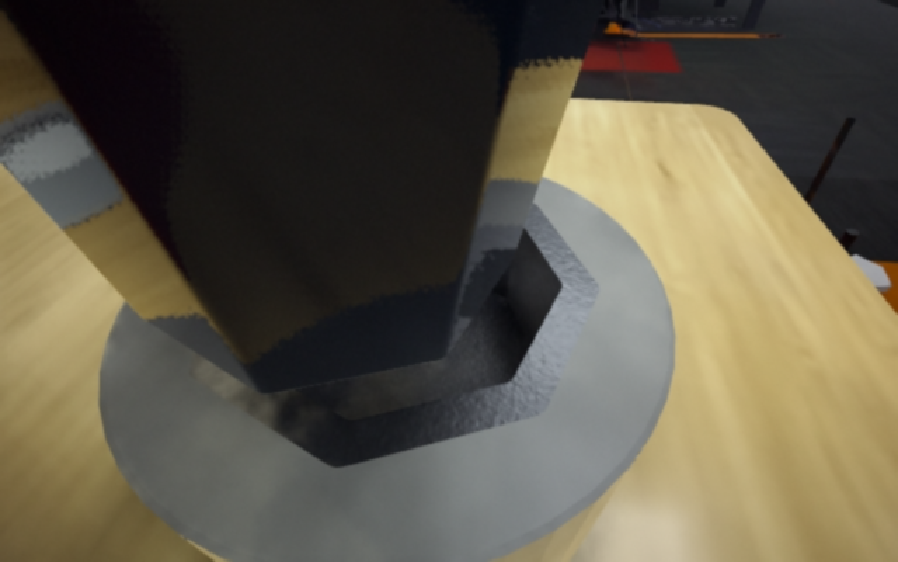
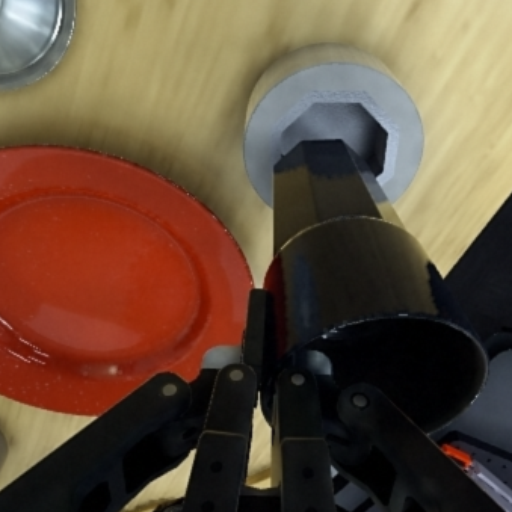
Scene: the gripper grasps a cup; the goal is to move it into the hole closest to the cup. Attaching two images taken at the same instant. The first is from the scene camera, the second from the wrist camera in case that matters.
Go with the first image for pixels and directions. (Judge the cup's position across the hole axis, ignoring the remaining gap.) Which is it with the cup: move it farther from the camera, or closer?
Move it farther from the camera, 8.7 mm.
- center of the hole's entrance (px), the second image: (333, 152)
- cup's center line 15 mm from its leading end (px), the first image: (323, 151)
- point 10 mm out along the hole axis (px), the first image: (392, 231)
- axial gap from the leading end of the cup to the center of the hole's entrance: 16.7 mm
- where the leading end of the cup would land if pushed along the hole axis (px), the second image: (316, 166)
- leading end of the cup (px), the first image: (337, 238)
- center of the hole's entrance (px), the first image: (397, 272)
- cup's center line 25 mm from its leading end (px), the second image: (326, 206)
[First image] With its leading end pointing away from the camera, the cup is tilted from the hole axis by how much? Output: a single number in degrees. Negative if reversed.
+5
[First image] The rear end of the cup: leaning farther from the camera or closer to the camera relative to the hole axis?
closer
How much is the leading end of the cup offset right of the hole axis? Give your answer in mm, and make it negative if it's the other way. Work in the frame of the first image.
-9.3
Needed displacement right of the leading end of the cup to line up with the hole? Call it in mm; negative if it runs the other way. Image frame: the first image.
+9.3
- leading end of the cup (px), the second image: (319, 179)
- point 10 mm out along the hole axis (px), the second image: (335, 160)
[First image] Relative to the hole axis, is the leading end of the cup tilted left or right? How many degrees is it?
4° left
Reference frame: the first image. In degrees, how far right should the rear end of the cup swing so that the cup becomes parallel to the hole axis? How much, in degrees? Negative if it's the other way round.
-4
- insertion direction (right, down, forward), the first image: [0.01, 0.73, 0.68]
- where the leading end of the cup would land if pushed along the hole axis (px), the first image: (354, 311)
